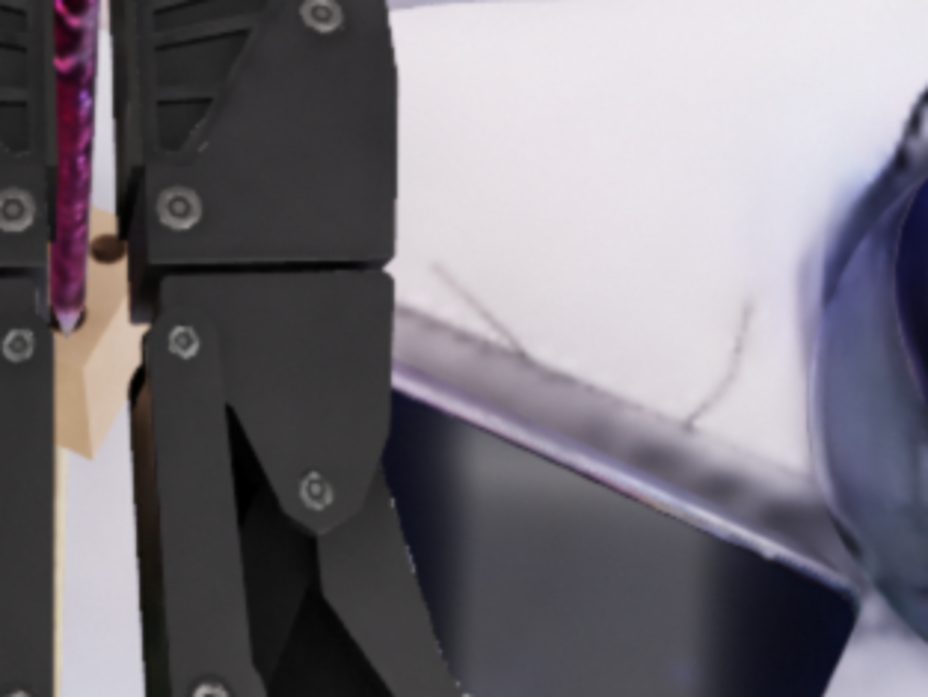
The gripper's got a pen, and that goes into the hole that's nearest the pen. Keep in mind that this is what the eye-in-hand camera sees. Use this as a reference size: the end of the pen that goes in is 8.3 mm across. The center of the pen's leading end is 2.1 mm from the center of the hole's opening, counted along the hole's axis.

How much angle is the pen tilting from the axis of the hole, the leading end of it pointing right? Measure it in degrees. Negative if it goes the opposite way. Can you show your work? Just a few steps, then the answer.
Leading end at (66, 336)
50 mm back along its center line: (71, 187)
If it were straight, that would be at (49, 180)
The difference has a component of 20.6 px right
At about 5.02 px/mm, that's 20.6 / 5.02 = 4.1 mm
Its rear end leans asin(4.1 / 50) = 5° that way, so its leading end points left
So: -5

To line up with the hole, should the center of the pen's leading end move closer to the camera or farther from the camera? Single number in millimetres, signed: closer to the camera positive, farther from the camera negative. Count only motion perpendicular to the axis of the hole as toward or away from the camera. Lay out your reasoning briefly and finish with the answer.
Leading end at (66, 336), hole at (65, 315)
Gap along the axis ≈ 2.1 mm
Pushed straight in, it lands at (67, 342)
Its miss has a component of 27.2 px closer to the camera
Scale that way ≈ 3.6 px/mm
Offset = 27.2 / 3.6 = 7.6 mm
So: -7.6

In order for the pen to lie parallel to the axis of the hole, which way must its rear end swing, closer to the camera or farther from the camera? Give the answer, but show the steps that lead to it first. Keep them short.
If it were straight, the pen would be seen about 37° from end-on
It's seen about 34° from end-on
Its rear end leans 37 - 34 = 3° closer to the camera, so its leading end points farther from the camera
So: Farther
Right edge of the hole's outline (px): (84, 312)
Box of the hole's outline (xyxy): [47, 300, 83, 330]
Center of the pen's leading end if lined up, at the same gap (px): (64, 309)
